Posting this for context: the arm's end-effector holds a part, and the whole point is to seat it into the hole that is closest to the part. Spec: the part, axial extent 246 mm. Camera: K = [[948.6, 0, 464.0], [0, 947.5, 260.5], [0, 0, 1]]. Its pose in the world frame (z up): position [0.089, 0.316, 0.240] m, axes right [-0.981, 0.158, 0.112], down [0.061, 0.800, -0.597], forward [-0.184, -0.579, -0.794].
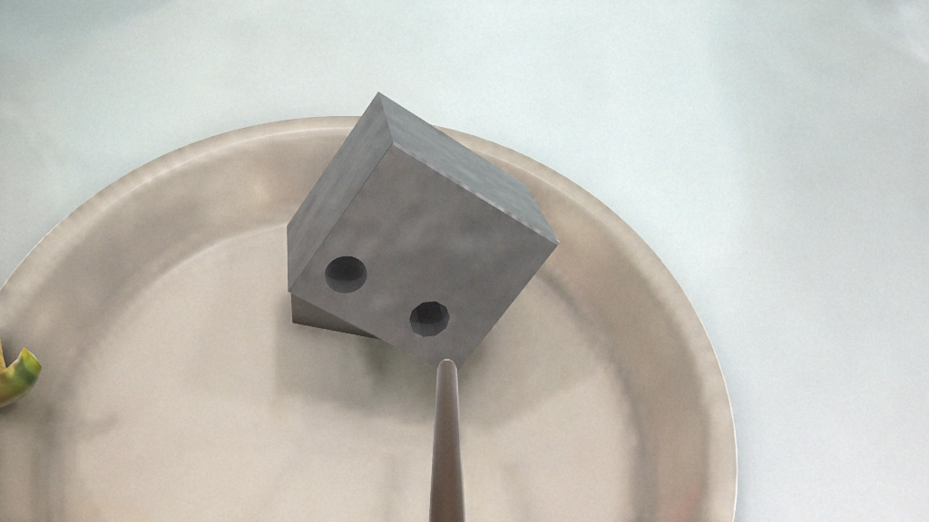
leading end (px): (447,365)
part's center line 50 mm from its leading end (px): (447,484)
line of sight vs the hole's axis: 32°
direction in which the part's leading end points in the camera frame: [-0.02, -0.28, 0.96]
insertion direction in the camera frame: [-0.17, -0.46, 0.87]
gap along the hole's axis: 22 mm
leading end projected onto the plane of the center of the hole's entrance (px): (432,312)
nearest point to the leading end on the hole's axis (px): (443,372)
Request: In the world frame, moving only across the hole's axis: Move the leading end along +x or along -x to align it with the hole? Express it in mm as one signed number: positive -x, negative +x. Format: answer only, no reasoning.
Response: -1
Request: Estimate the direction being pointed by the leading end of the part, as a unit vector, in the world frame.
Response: [-0.18, -0.78, -0.60]
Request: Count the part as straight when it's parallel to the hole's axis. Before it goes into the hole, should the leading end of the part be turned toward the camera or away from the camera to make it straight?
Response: toward
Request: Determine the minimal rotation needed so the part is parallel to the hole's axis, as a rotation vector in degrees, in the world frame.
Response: [-11, -4, 8]
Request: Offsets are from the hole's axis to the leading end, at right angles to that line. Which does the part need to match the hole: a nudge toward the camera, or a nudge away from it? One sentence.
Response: It needs a nudge away from the camera.
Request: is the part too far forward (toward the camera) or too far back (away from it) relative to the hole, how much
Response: too far forward, 1 mm
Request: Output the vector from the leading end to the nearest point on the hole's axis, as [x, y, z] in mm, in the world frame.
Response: [0.7, 0.7, -1.5]
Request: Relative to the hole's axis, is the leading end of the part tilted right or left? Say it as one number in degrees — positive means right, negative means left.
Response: 6
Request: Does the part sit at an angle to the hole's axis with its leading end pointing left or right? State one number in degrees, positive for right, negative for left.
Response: 6
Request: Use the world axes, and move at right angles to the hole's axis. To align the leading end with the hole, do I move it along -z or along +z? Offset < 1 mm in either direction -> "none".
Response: -z
